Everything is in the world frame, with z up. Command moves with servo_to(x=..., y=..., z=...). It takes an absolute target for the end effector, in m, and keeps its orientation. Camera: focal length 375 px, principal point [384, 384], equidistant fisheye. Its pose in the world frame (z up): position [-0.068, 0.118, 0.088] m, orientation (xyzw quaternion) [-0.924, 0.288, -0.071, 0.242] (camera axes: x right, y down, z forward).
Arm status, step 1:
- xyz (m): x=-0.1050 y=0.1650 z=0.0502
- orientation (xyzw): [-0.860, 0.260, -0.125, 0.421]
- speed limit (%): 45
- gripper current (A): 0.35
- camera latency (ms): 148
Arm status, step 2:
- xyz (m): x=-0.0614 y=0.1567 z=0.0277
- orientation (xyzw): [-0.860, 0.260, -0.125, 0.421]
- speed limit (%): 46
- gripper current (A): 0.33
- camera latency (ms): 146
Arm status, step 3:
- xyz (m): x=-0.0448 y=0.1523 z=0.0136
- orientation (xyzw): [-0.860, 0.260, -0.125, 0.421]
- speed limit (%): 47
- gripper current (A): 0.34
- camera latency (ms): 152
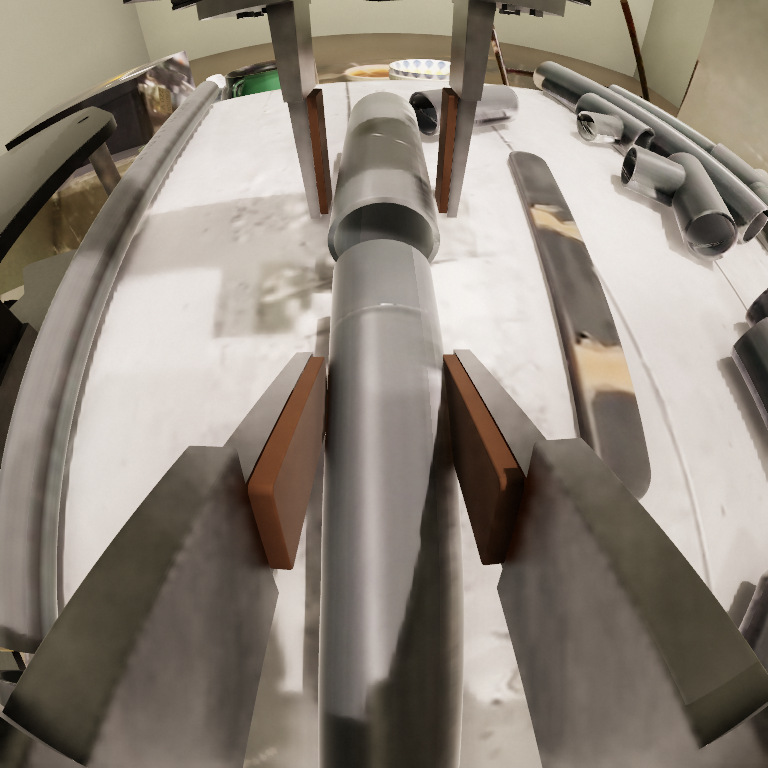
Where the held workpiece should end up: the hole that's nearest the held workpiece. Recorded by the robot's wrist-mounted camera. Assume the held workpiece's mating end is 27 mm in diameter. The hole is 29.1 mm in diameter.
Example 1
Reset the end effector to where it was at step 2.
servo_to(x=-0.0614, y=0.1567, z=0.0277)

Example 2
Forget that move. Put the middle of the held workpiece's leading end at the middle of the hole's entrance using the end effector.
servo_to(x=-0.0374, y=0.1623, z=0.0156)
